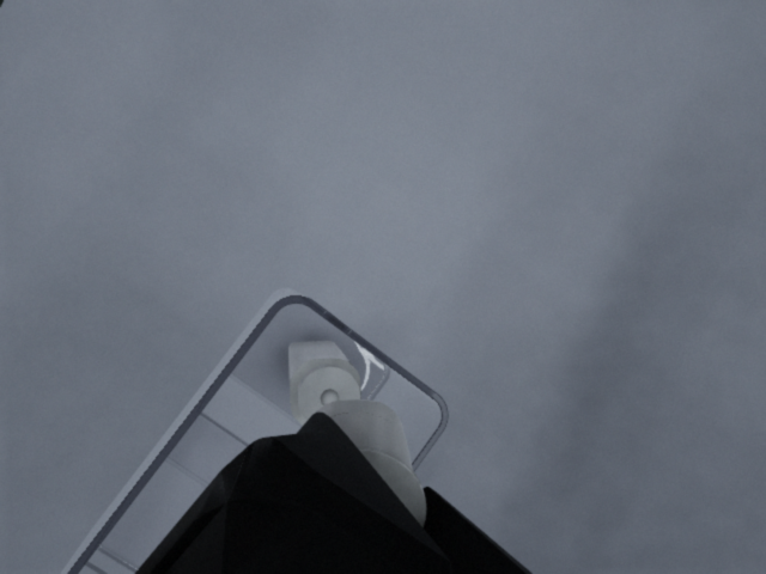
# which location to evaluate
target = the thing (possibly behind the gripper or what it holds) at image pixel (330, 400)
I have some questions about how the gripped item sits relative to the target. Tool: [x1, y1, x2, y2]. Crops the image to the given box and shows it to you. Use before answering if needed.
[270, 370, 450, 550]
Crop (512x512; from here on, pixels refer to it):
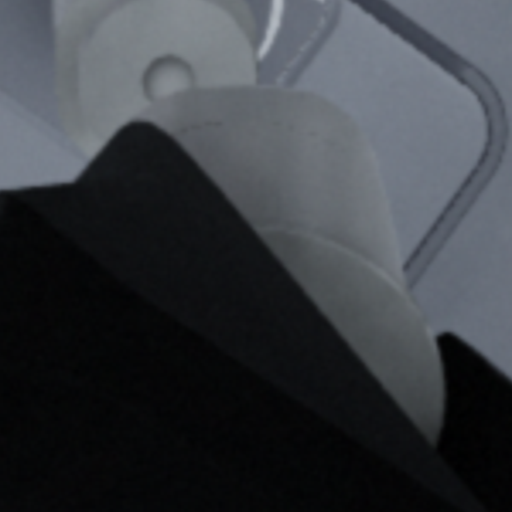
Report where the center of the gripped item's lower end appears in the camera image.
(240, 212)
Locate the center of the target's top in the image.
(171, 88)
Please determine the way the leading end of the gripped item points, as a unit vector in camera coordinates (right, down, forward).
[-0.06, -0.25, 0.97]
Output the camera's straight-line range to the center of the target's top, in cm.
18.3 cm
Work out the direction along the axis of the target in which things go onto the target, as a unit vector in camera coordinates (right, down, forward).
[-0.18, -0.02, 0.98]
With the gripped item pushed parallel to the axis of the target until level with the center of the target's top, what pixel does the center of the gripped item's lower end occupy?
(186, 102)
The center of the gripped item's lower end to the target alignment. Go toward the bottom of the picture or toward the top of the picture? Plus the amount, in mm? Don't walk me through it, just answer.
up, 1.6 mm
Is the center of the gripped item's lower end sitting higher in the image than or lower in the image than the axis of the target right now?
lower
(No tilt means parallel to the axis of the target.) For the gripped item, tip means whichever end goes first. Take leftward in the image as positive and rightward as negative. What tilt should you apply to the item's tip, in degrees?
7°
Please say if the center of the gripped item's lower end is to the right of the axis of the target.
yes
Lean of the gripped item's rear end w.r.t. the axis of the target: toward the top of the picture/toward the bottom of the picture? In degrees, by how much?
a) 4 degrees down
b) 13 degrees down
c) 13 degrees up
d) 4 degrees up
b
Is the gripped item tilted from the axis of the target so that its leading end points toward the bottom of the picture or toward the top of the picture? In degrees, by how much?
up, 13 degrees
